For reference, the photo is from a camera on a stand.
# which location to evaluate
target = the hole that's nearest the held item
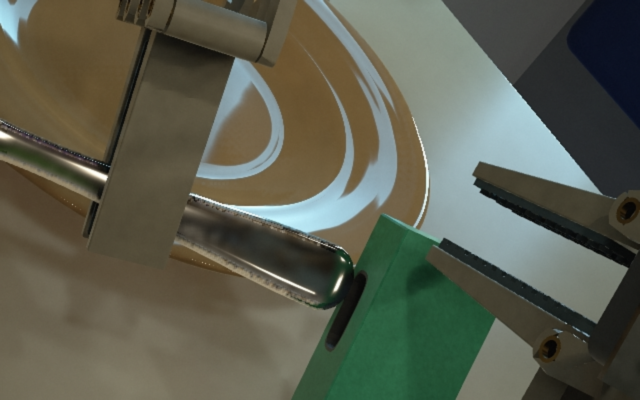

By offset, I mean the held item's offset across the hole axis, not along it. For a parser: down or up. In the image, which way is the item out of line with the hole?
up

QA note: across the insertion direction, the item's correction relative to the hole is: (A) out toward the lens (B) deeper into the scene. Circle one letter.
A

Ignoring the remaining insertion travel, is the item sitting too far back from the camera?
Yes.
